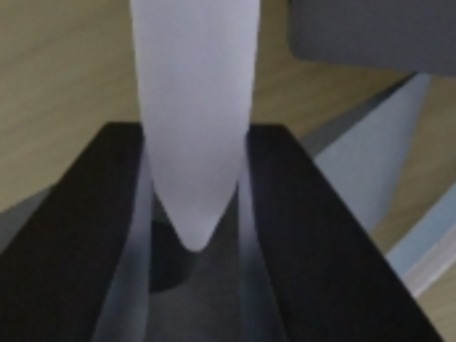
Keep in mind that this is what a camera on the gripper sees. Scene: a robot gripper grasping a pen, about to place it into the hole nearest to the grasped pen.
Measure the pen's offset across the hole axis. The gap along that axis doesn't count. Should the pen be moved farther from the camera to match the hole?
No
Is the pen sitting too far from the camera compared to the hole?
Yes
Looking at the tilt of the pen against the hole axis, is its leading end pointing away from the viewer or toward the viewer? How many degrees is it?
15° away
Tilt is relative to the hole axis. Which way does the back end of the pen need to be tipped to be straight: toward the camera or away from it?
The back end needs to be tipped away from the camera.
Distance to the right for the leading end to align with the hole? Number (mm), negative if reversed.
-5.7
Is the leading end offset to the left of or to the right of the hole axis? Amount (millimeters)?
5.7 mm right
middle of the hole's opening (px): (145, 254)
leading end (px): (194, 239)
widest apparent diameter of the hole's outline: 103 px
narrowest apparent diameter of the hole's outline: 73 px
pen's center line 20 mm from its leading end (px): (195, 130)
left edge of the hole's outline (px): (93, 250)
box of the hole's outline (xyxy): [93, 220, 196, 292]
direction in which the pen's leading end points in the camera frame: [0.02, 0.58, 0.81]
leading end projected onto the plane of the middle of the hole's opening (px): (193, 253)
